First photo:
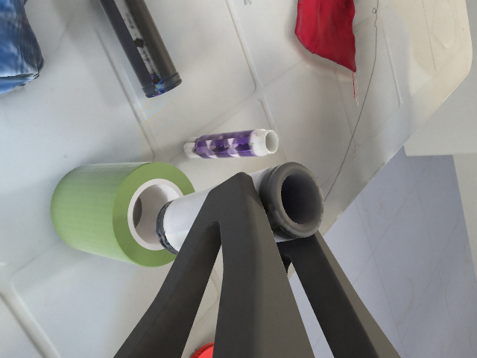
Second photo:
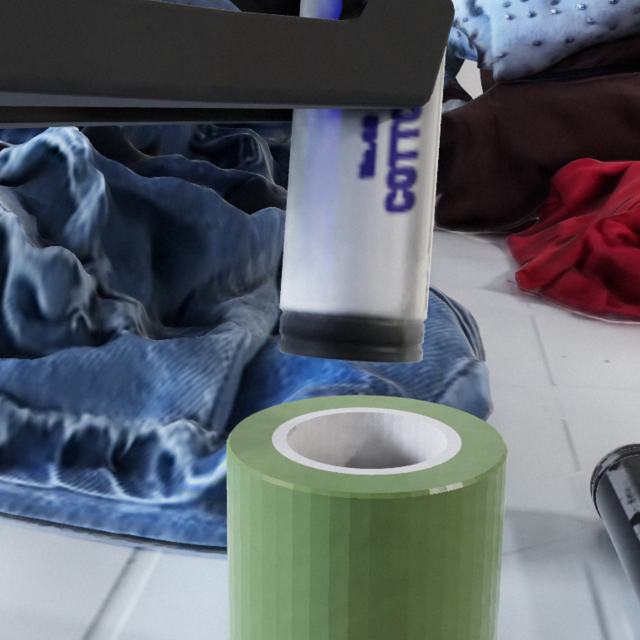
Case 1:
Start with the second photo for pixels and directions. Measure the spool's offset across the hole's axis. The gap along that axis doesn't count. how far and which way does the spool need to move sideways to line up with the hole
2.5 mm right
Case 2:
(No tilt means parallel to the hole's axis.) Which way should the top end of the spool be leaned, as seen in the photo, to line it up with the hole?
Left
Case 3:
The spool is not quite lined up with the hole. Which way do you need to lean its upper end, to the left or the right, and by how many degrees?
To the left, 3°
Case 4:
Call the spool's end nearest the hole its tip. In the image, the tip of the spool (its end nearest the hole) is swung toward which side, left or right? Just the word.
left
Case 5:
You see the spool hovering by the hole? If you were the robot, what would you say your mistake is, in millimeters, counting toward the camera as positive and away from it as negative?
+2.8 mm
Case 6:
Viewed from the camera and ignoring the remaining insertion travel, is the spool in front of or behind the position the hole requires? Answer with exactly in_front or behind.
in_front
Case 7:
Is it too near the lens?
Yes
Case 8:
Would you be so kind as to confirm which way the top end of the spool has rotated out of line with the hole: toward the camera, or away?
Away
